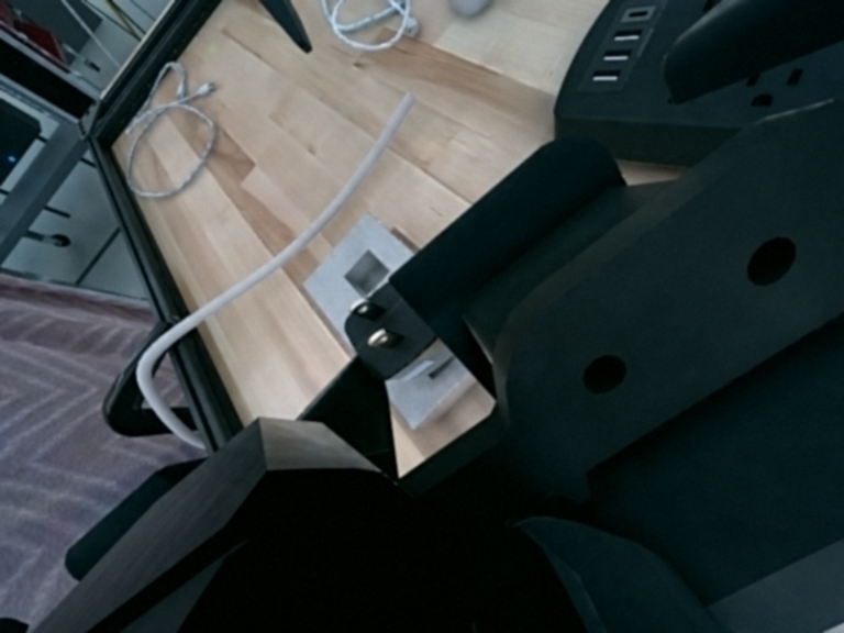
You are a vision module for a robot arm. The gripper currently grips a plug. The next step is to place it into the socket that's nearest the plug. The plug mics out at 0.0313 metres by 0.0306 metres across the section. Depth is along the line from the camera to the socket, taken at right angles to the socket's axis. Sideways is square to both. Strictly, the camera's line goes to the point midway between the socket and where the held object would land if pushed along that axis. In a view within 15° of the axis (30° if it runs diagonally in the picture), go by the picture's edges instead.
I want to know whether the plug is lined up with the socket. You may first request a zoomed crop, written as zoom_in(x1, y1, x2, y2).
zoom_in(330, 280, 530, 480)
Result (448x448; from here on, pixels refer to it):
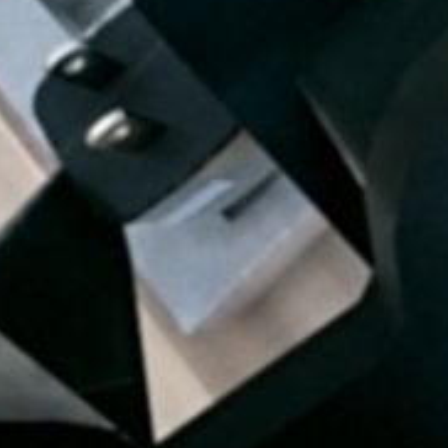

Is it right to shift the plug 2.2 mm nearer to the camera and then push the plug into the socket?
Not yet. That move goes the wrong way. Tilt the plug's rear end 2° toward the top of the picture and 3° further from the camera, pivoting on its leading end. Twist it 8° anticlockwise, as seen from its rear end. Shift the plug 2.2 mm further from the camera. Then guide it straight in.

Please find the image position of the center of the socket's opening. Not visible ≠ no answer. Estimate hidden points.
[221, 135]

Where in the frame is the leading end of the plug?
[209, 132]

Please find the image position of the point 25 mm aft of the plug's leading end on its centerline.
[162, 117]

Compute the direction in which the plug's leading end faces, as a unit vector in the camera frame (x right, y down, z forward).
[0.33, 0.18, 0.93]

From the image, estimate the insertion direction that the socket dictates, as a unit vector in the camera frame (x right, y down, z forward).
[0.36, 0.23, 0.91]

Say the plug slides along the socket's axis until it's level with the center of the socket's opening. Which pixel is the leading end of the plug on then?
[228, 141]

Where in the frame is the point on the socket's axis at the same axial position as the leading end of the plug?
[201, 126]

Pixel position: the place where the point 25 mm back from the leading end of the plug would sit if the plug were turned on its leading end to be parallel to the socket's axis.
[159, 110]
